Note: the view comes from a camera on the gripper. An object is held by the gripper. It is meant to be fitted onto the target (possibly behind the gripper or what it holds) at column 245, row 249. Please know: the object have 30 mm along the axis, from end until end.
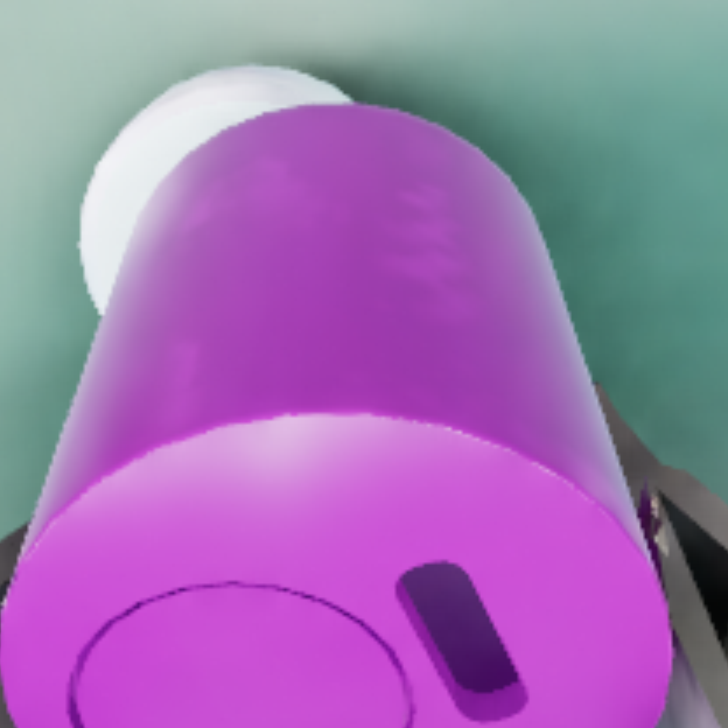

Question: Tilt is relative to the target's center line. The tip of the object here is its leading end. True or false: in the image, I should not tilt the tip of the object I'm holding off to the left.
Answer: True
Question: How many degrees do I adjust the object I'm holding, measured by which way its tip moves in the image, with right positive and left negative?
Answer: 3.1°
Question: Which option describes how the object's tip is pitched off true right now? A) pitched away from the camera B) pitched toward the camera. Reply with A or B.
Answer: B
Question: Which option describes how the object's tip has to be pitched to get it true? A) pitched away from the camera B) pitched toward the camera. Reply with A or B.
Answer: A
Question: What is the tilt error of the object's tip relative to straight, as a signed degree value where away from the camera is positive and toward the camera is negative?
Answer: -10.9°
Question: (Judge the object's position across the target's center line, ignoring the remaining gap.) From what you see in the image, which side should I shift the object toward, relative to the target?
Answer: The left
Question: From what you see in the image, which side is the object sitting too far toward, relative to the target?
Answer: The right
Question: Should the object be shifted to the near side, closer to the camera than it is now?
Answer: Yes
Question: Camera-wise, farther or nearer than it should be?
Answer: Farther
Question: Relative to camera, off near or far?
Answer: Far
